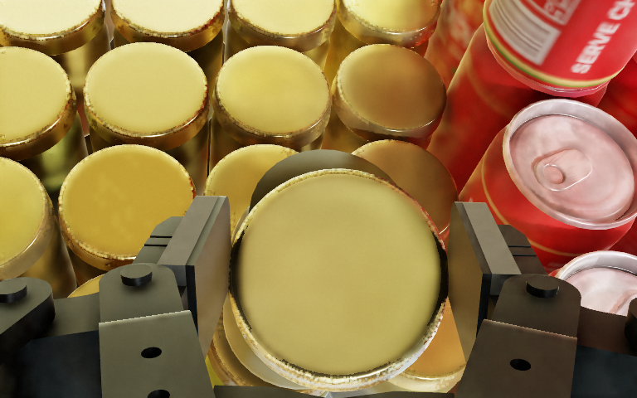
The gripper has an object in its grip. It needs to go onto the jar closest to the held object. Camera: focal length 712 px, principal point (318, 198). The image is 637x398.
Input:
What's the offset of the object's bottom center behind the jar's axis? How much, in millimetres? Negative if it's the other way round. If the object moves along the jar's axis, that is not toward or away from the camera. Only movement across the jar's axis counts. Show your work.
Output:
Bottom at (337, 280), jar at (332, 217)
Gap along the axis ≈ 7.0 mm
Pushed straight on, it lands at (332, 292)
Its miss has a component of 69.0 px toward the viewer
Scale that way ≈ 3.49 px/mm
Offset = 69.0 / 3.49 = 19.8 mm
Answer: -19.8
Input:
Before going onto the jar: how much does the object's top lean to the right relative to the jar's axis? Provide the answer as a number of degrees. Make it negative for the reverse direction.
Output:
-6
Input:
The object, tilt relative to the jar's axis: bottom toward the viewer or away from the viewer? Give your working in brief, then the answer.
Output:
If it were straight, the object would be seen about 27° from end-on
It's seen about 13° from end-on
Its top leans 27 - 13 = 14° toward the viewer, so its bottom points away from the viewer
Answer: Away
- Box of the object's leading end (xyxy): [230, 180, 446, 391]
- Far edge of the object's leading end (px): (371, 184)
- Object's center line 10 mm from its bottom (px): (338, 270)
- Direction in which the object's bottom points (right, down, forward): [0.02, 0.34, 0.94]
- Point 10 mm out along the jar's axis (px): (339, 198)
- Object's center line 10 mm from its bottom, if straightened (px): (345, 262)
